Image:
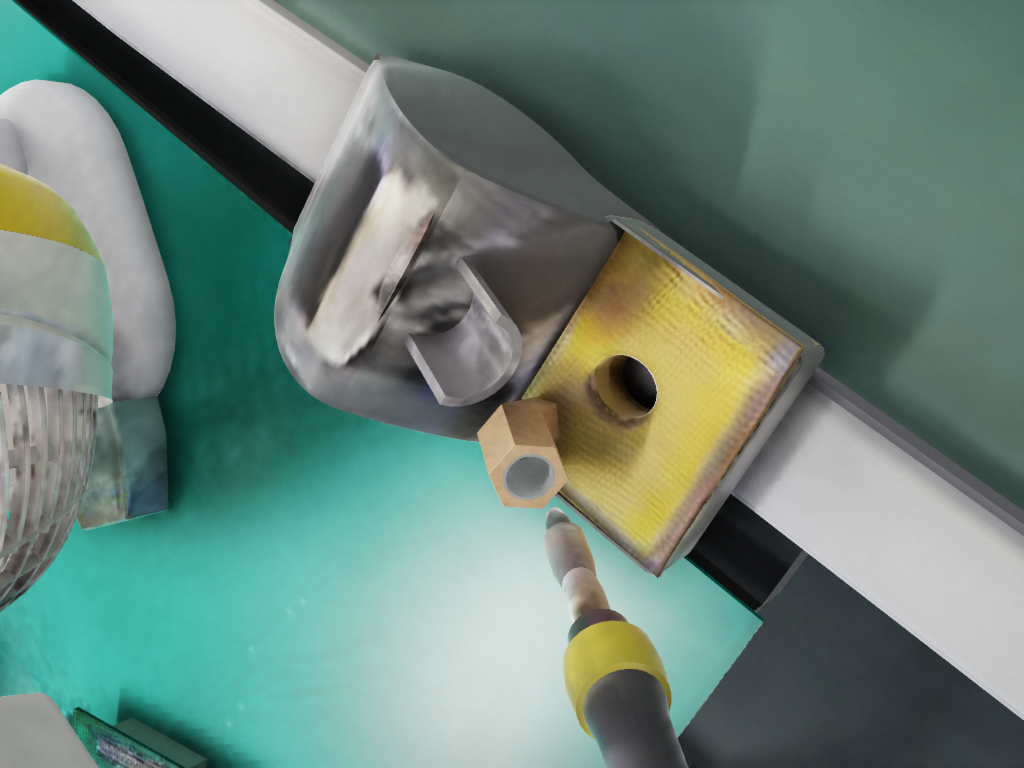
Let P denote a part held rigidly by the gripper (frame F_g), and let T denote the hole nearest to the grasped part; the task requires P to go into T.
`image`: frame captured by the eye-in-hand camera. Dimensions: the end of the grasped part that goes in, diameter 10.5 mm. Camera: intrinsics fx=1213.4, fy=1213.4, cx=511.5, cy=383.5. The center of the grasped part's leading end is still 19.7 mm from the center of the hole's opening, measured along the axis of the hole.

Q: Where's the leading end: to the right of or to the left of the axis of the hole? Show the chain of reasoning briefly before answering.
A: Leading end at (553, 511), hole at (529, 477)
Gap along the axis ≈ 19.7 mm
Pushed straight in, it lands at (539, 473)
Its miss has a component of 11.3 px to the right
Scale that way ≈ 3.69 px/mm
Offset = 11.3 / 3.69 = 3.1 mm
Final answer: right

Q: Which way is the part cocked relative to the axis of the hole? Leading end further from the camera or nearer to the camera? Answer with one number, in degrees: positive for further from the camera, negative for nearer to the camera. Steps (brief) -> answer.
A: If it were straight, the part would be seen about 33° from end-on
It's seen about 28° from end-on
Its tail end leans 33 - 28 = 5° nearer to the camera, so its leading end points further from the camera
Final answer: +5
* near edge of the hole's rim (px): (522, 458)
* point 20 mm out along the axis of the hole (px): (542, 515)
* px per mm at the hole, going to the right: 3.7
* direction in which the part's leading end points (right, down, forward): [-0.13, -0.35, 0.93]
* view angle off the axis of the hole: 31 deg
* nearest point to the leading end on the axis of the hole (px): (541, 515)
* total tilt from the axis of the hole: 5 deg
